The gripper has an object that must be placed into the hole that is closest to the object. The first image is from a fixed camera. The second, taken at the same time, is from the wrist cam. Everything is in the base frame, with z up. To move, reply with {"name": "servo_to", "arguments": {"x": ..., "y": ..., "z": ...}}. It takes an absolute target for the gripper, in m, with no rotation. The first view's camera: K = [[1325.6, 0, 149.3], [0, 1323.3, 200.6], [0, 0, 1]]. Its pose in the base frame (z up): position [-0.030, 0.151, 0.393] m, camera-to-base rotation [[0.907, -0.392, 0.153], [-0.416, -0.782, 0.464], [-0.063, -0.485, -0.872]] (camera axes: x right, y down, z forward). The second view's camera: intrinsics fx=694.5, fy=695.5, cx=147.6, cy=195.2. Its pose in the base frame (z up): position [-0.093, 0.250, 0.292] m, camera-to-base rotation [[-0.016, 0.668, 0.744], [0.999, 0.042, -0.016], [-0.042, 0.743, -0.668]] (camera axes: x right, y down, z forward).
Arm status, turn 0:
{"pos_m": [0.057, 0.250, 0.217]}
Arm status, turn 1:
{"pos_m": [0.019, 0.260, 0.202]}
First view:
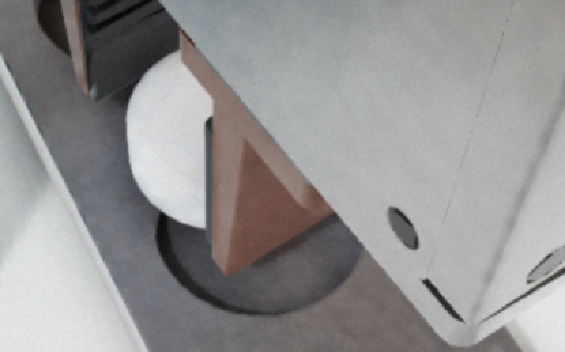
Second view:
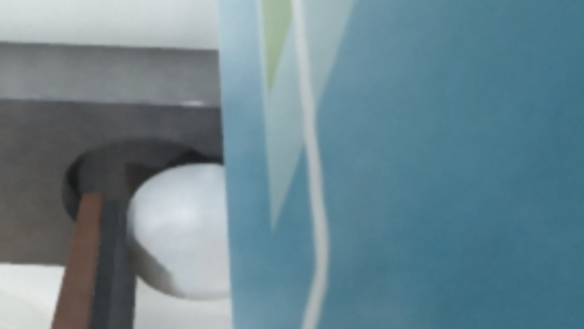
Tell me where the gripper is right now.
[0.019, 0.260, 0.202]
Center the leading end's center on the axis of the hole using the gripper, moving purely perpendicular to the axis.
{"name": "servo_to", "arguments": {"x": 0.020, "y": 0.248, "z": 0.202}}
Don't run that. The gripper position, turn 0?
[0.057, 0.250, 0.217]
